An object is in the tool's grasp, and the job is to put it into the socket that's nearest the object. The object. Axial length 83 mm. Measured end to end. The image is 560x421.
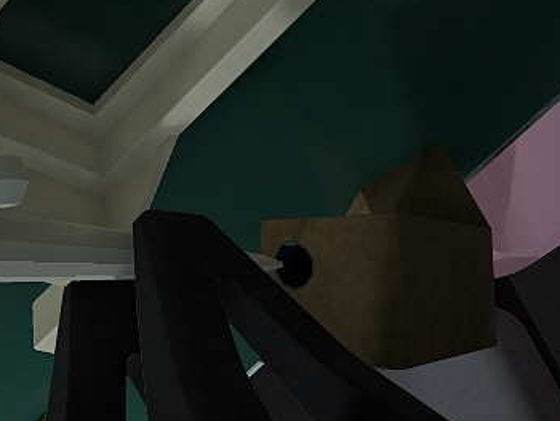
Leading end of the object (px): (281, 264)
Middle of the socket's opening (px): (293, 264)
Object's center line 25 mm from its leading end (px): (198, 260)
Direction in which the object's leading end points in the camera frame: [0.50, 0.19, 0.84]
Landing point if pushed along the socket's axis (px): (286, 264)
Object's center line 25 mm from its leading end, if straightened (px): (201, 262)

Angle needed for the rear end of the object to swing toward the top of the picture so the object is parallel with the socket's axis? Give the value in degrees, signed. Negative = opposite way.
-1

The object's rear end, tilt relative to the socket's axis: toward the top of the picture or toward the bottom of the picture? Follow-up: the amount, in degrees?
1 deg up

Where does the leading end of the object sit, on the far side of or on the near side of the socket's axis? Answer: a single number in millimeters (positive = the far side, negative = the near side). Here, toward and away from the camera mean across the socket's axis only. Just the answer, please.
1.6

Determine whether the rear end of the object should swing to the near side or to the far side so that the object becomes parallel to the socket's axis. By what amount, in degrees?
2 deg to the near side

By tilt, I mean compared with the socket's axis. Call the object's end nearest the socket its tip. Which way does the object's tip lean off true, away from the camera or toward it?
Toward
